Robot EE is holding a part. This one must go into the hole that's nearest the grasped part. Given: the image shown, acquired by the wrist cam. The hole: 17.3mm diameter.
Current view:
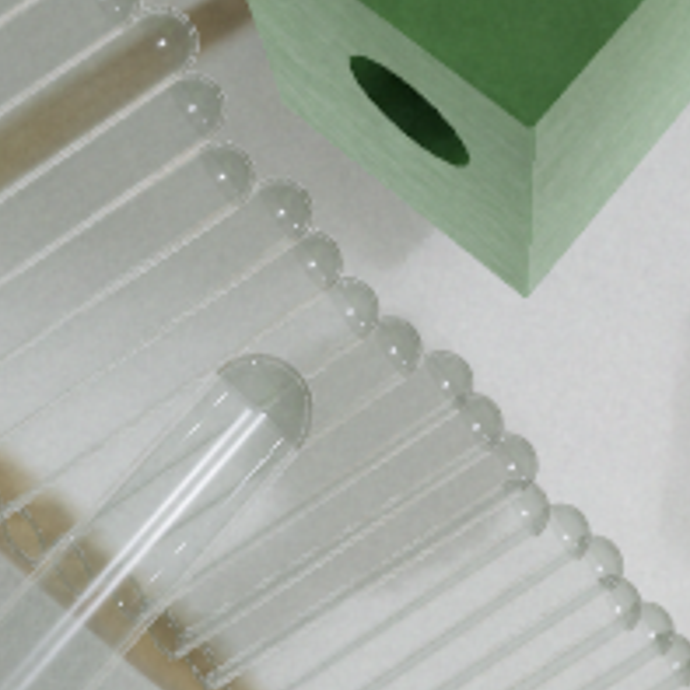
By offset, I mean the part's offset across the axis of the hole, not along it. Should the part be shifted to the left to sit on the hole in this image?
Yes

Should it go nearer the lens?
No

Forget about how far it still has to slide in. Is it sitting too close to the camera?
Yes

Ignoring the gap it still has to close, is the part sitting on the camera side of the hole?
Yes
